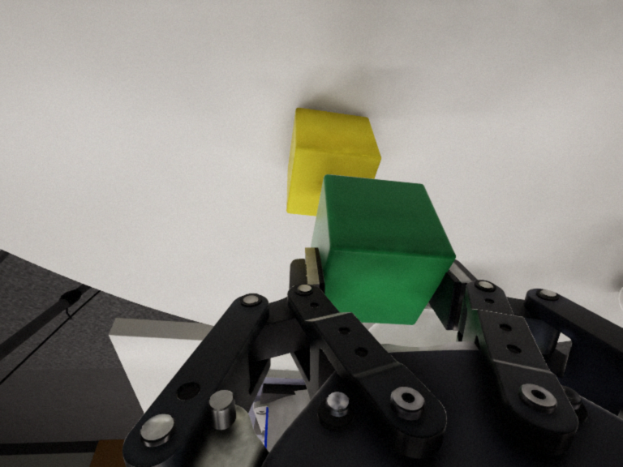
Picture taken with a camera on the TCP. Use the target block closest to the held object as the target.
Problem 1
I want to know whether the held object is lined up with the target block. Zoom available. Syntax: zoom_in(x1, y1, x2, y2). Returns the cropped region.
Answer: zoom_in(230, 90, 470, 330)
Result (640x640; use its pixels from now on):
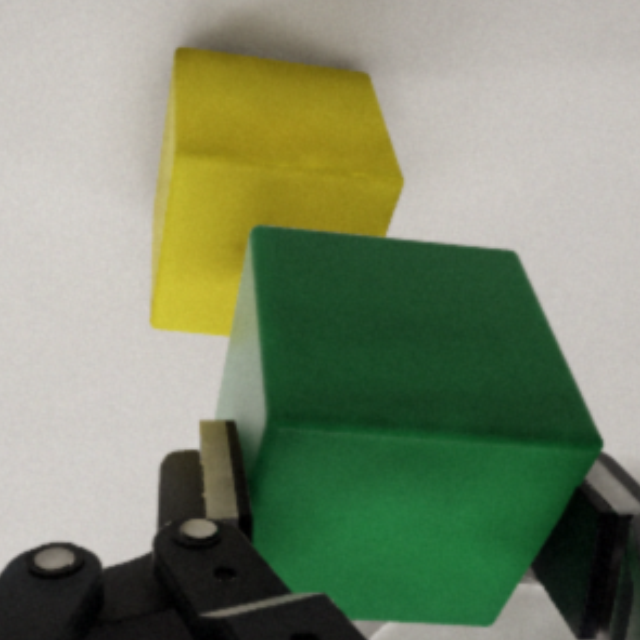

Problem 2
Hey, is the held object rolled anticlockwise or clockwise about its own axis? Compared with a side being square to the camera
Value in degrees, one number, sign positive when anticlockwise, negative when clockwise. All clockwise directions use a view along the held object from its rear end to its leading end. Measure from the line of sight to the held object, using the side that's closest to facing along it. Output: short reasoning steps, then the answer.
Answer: Across its leading end, its midline runs from [230, 326] to [475, 347]
Square to the camera, that would run from [232, 362] to [481, 310]
So it's rolled about 22° clockwise
Answer: -22

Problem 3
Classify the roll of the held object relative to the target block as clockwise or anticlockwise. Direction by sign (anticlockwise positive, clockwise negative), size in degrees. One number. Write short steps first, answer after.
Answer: Across its leading end, its midline runs from [230, 326] to [475, 347]
Matched to the target block, that would run from [230, 324] to [474, 350]
So it's rolled about 1° anticlockwise
Answer: 1

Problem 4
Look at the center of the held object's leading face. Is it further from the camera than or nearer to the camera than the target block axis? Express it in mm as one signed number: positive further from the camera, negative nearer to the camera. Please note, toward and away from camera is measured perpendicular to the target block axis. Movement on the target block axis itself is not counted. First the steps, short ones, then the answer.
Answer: Leading end at [354, 337], target block at [269, 261]
Gap along the axis ≈ 30.1 mm
Pushed straight on, it lands at [335, 246]
Its miss has a component of 2.5 px nearer to the camera
Scale that way ≈ 3.58 px/mm
Offset = 2.5 / 3.58 = 0.7 mm
Answer: -0.7

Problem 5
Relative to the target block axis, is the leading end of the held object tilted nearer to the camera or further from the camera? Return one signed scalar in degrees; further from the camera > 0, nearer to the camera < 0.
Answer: 1

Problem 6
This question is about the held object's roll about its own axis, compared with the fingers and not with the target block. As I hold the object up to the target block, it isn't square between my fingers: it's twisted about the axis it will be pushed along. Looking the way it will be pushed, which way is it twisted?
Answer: Clockwise

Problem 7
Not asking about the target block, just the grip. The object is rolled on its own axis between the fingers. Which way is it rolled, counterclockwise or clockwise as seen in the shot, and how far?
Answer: Clockwise, 7°

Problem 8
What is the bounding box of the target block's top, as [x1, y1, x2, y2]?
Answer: [148, 151, 408, 351]

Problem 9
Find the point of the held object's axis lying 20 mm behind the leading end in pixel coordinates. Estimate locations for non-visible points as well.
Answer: [369, 408]

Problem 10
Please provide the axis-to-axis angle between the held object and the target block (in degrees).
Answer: 1
